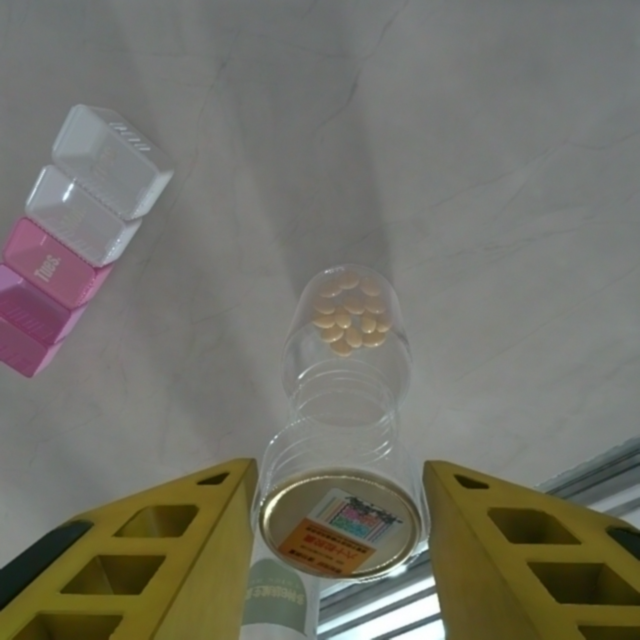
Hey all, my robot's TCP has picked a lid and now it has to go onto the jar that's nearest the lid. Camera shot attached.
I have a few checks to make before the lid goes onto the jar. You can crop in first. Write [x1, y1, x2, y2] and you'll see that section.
[230, 320, 480, 570]
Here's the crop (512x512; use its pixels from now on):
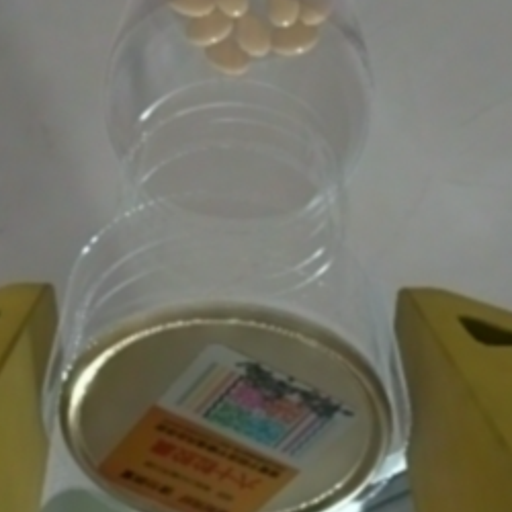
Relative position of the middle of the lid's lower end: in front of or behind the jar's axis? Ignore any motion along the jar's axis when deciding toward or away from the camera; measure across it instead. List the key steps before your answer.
Leading end at (225, 316), jar at (228, 231)
Gap along the axis ≈ 18.9 mm
Pushed straight on, it lands at (230, 212)
Its miss has a component of 19.4 px toward the viewer
Scale that way ≈ 5.42 px/mm
Offset = 19.4 / 5.42 = 3.6 mm
Answer: in front
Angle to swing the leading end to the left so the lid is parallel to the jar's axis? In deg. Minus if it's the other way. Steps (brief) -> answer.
Leading end at (225, 316)
10 mm back along its center line: (223, 388)
If it were straight, that would be at (221, 388)
The difference has a component of 2.7 px to the right
At about 9.12 px/mm, that's 2.7 / 9.12 = 0.3 mm
Its tail end leans asin(0.3 / 10) = 2° that way, so its leading end points to the left
Answer: -2
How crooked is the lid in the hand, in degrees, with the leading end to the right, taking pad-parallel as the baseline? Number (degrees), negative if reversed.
+1
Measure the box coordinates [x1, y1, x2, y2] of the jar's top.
[115, 136, 344, 315]
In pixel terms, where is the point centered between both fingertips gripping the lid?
(222, 315)
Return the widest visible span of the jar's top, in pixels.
230 px
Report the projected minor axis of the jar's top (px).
178 px
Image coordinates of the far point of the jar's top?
(224, 315)
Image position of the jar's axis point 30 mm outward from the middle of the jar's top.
(218, 419)
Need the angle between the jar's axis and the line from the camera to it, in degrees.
42 deg
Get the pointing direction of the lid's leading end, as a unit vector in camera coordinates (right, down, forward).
[0.06, -0.43, 0.90]
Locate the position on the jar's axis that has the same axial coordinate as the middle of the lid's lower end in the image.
(223, 337)
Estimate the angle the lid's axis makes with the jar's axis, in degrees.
2 deg
